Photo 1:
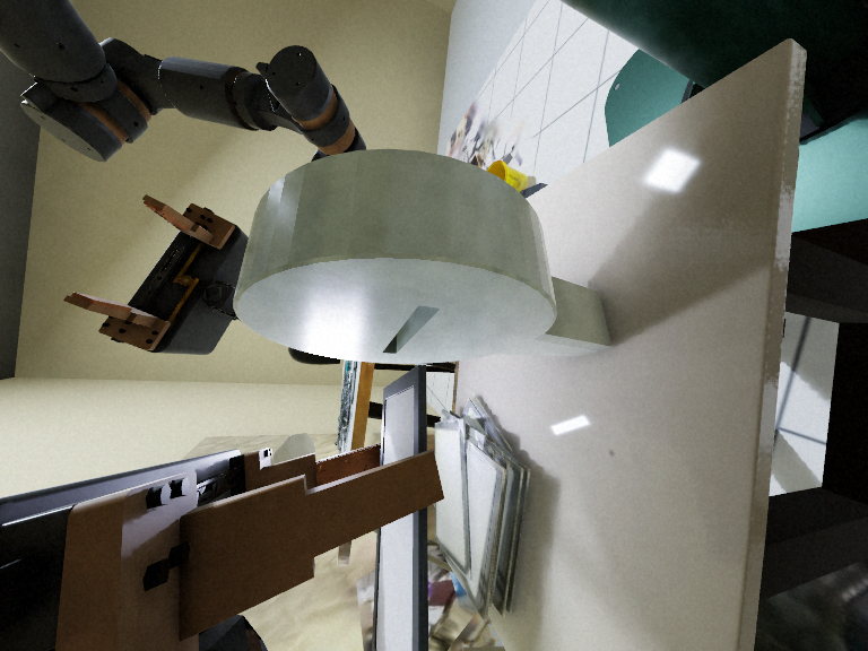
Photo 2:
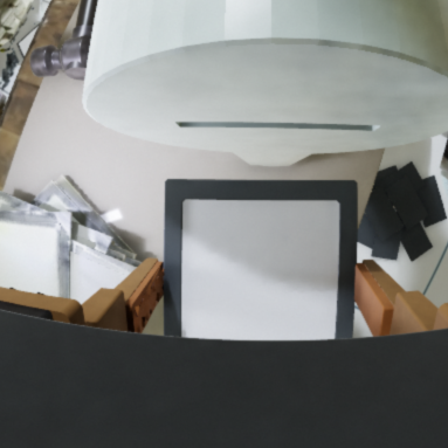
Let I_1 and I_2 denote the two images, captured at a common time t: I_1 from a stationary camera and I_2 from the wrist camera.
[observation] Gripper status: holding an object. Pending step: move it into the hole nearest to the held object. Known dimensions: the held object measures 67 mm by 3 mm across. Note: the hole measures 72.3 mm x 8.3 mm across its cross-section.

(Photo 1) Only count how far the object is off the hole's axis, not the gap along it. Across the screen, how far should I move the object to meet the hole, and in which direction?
1.5 mm to the right
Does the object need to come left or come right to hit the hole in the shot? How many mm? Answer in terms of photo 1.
Right, 1.5 mm
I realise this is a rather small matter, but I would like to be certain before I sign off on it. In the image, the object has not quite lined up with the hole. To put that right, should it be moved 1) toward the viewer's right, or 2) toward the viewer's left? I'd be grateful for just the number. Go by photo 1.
1
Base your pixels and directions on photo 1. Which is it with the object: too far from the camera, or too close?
Too far from the camera, 5.5 mm.
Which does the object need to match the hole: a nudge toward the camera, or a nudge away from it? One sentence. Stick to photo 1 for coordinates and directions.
It needs a nudge toward the camera.
